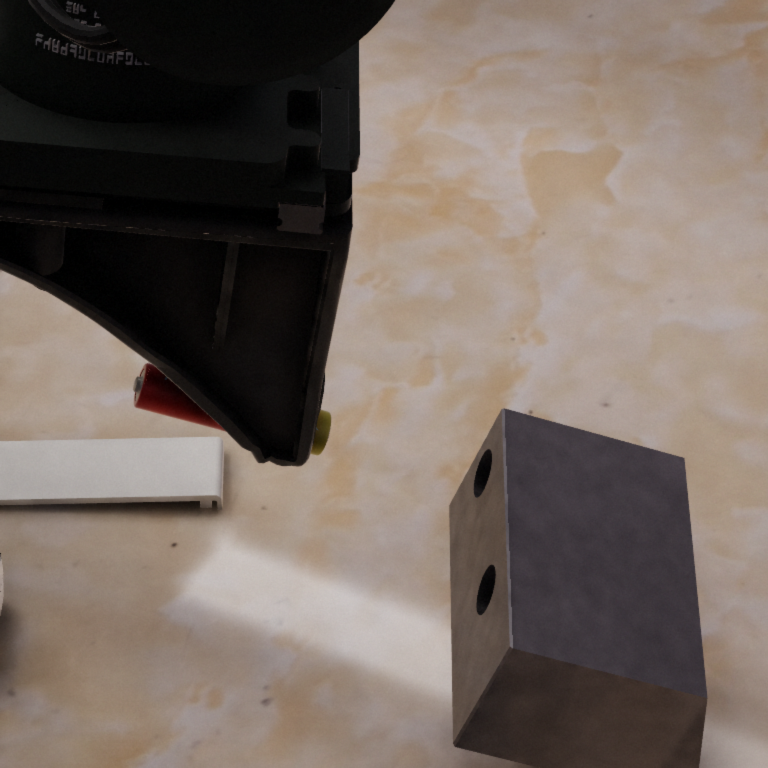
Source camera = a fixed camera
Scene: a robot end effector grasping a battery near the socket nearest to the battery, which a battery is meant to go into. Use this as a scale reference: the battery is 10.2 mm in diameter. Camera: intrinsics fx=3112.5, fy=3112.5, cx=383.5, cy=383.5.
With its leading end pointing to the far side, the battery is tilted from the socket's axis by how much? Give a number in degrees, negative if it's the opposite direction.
0

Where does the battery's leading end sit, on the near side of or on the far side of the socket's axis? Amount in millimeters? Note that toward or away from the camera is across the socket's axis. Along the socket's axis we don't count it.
Near side, 7.9 mm
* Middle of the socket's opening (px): (482, 473)
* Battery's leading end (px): (325, 434)
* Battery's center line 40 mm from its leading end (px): (153, 388)
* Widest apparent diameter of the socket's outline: 50 px
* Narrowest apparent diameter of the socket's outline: 14 px
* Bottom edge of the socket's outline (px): (476, 497)
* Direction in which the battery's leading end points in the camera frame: [0.94, 0.26, 0.23]
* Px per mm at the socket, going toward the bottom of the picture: 4.4
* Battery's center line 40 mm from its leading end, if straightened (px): (153, 388)
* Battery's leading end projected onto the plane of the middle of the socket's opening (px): (491, 479)
